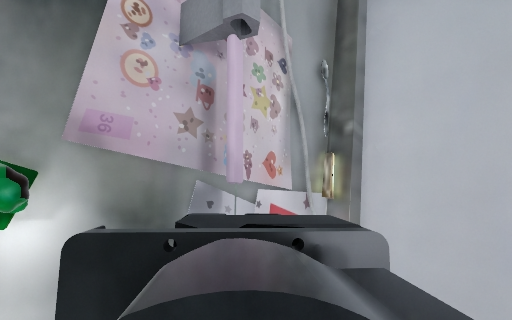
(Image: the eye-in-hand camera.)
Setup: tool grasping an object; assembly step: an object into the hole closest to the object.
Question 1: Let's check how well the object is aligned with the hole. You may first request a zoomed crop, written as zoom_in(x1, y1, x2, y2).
zoom_in(180, 0, 300, 120)
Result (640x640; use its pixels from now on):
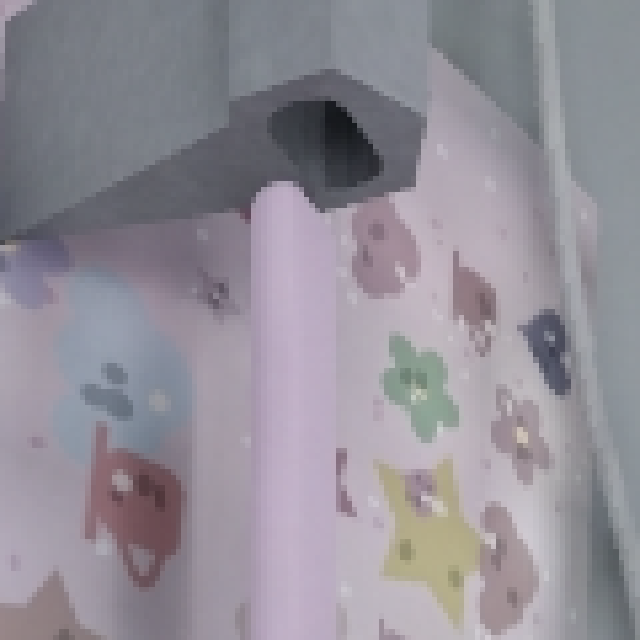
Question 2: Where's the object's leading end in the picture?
(295, 207)
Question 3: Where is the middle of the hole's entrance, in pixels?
(326, 146)
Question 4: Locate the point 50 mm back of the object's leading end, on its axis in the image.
(291, 547)
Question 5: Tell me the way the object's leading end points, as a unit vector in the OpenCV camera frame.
[0.00, -0.99, 0.14]
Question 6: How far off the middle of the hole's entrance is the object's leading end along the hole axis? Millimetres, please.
7.7 mm
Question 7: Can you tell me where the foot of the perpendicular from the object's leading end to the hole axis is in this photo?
(325, 198)
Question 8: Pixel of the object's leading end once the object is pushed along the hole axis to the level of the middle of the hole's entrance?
(295, 156)
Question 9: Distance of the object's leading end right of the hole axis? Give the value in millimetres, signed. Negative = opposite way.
-4.3
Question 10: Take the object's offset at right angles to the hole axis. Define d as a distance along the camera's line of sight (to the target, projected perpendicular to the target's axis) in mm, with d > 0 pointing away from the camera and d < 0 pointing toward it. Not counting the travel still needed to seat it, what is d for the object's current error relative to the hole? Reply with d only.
2.5
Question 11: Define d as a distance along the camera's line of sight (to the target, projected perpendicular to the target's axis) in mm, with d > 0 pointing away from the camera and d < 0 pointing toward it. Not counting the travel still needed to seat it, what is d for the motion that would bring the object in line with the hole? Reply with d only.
-2.5
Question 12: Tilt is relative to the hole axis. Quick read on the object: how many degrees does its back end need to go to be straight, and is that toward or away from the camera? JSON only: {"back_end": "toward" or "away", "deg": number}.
{"back_end": "away", "deg": 2}
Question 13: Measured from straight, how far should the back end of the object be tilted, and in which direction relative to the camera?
2°, away from the camera
